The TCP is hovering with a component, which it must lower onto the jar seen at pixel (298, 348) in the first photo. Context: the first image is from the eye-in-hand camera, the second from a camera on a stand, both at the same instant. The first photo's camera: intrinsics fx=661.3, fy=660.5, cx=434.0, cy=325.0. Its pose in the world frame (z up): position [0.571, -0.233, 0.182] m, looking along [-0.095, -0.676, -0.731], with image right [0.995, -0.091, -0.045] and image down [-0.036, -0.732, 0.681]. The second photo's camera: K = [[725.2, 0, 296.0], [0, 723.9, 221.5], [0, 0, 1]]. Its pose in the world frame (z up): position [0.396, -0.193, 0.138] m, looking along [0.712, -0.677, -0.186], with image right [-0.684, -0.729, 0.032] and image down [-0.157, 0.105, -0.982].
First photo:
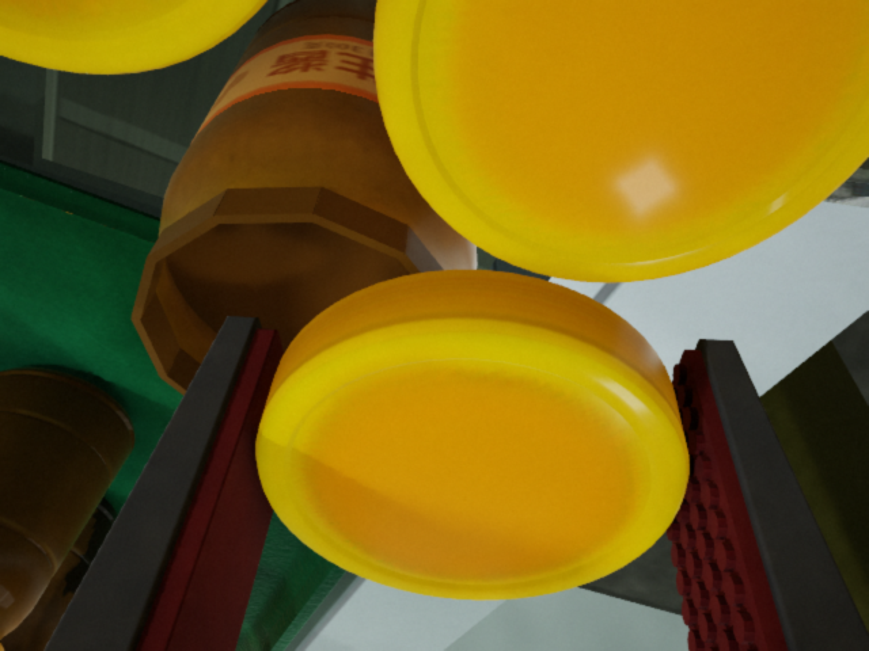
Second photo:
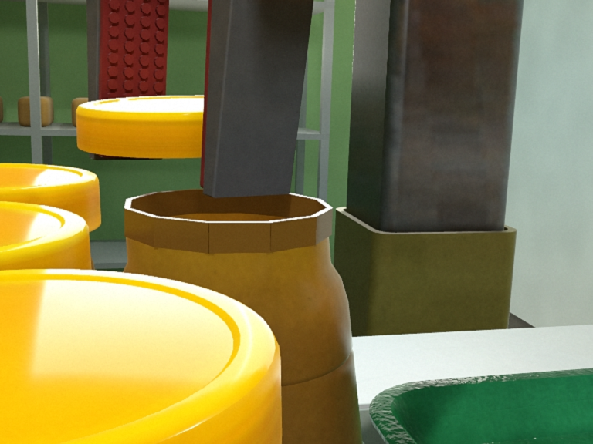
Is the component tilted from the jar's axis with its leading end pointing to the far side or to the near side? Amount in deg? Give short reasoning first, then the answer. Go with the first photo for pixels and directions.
If it were straight, the component would be seen about 52° from end-on
It's seen about 49° from end-on
Its back end leans 52 - 49 = 3° to the near side, so its leading end points to the far side
So: 3° to the far side
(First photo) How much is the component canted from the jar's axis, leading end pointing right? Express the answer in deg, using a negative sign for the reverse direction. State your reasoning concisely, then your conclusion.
Leading end at (469,433)
10 mm back along its center line: (467,489)
If it were straight, that would be at (468,491)
The difference has a component of 2.4 px left
At about 7.25 px/mm, that's 2.4 / 7.25 = 0.3 mm
Its back end leans asin(0.3 / 10) = 2° that way, so its leading end points right
So: +2
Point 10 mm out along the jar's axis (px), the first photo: (285,395)
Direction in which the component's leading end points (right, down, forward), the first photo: [0.07, -0.63, 0.77]
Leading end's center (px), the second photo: (186,141)
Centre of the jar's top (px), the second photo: (228,203)
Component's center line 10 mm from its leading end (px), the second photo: (185,106)
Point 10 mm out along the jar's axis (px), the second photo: (229,163)
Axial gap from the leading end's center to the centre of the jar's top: 13.2 mm
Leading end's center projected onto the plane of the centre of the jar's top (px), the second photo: (186,188)
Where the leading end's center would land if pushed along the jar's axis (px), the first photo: (469,368)
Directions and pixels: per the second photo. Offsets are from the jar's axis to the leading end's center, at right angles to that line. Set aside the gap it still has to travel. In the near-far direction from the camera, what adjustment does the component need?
Move it nearer the camera.
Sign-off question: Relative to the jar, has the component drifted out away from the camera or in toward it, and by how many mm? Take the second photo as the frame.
Out away from the camera, 25.4 mm
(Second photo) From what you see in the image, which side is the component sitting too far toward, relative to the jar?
The left
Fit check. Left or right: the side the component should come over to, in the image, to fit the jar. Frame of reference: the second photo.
Right
